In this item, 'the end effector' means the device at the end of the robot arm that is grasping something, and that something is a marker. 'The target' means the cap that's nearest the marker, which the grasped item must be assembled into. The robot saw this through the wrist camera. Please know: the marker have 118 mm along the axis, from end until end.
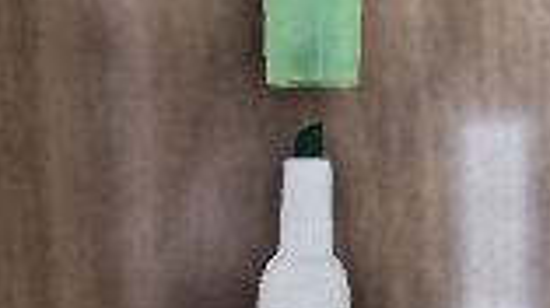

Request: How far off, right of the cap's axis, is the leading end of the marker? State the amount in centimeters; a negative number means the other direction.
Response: 0.04
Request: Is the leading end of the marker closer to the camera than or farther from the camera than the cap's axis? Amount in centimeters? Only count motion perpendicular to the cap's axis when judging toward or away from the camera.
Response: Hard to tell from this view: somewhere between 1.20 cm closer and 1.80 cm farther. A closer look or another angle would help.
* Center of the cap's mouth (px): [312, 84]
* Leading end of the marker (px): [313, 121]
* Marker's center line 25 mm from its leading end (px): [309, 263]
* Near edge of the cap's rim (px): [312, 81]
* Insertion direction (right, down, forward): [0.01, -1.00, -0.09]
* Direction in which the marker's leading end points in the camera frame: [0.03, -1.00, -0.08]
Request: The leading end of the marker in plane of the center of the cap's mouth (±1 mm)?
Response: No
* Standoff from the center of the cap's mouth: 0.63 cm
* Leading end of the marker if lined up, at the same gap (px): [311, 121]
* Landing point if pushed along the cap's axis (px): [314, 85]
